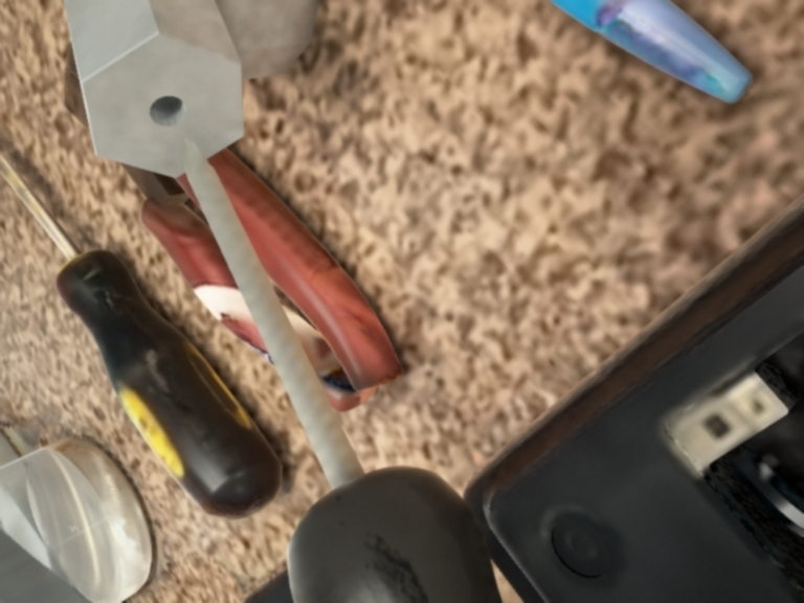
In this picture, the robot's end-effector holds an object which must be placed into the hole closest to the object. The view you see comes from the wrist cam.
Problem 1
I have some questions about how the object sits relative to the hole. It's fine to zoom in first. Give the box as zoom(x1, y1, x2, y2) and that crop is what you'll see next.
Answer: zoom(100, 80, 290, 270)
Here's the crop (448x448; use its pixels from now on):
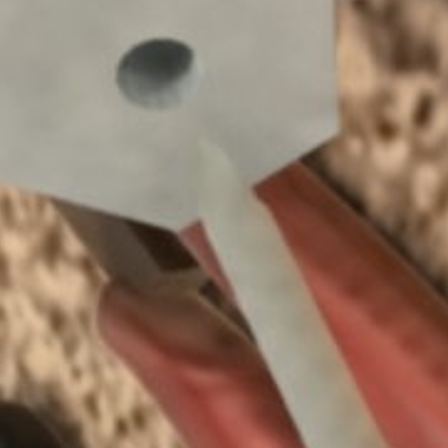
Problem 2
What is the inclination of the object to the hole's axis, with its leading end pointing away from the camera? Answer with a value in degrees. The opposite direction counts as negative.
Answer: -4
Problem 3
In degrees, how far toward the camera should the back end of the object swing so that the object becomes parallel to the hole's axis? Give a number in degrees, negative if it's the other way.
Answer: 4
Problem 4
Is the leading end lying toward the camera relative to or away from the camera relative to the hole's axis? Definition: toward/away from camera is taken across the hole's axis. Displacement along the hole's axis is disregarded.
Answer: away
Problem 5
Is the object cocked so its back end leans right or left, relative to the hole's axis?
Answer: right
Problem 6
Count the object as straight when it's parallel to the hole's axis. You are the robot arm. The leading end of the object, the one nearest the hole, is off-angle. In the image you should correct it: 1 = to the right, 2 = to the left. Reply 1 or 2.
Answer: 1
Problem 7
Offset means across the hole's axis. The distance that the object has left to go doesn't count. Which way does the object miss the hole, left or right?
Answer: right
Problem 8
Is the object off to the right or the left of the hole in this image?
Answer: The right
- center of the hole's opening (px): (160, 74)
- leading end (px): (199, 141)
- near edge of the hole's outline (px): (148, 39)
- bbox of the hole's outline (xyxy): [116, 38, 202, 110]
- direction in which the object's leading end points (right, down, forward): [-0.44, -0.73, 0.53]
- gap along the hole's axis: 4.8 mm
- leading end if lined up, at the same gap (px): (171, 111)
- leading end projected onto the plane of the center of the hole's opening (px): (187, 105)
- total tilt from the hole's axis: 7°
